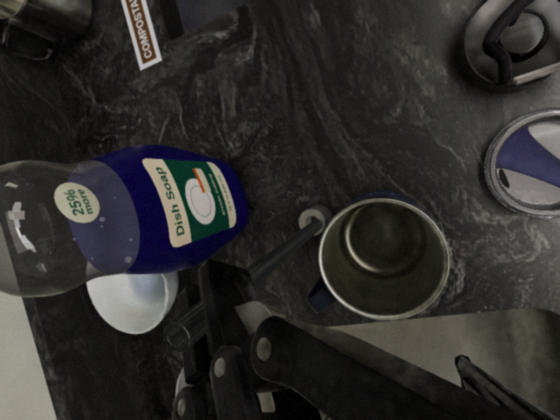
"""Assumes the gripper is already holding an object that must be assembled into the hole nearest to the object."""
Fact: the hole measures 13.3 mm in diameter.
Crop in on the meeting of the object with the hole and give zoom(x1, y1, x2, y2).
zoom(260, 170, 360, 270)
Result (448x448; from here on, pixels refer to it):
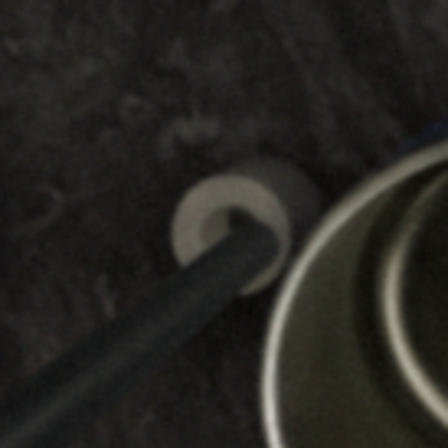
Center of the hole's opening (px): (230, 235)
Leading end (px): (255, 245)
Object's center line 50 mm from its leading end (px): (196, 293)
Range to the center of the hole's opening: 30.3 cm
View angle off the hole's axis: 15°
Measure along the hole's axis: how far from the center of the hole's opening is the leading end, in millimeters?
Unclear from this far: roughly 0 to 21 mm. A closer look would settle it.
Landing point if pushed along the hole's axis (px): (257, 243)
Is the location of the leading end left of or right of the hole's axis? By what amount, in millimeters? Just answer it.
Right, 6 mm
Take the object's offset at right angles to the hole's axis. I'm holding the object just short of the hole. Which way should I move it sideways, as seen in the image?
Left.
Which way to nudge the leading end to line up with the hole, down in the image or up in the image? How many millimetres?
Up, 1 mm
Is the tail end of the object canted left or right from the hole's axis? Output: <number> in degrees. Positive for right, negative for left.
0
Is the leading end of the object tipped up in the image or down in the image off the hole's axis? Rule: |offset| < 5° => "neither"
neither
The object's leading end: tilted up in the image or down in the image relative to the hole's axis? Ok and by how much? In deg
Up, 1°
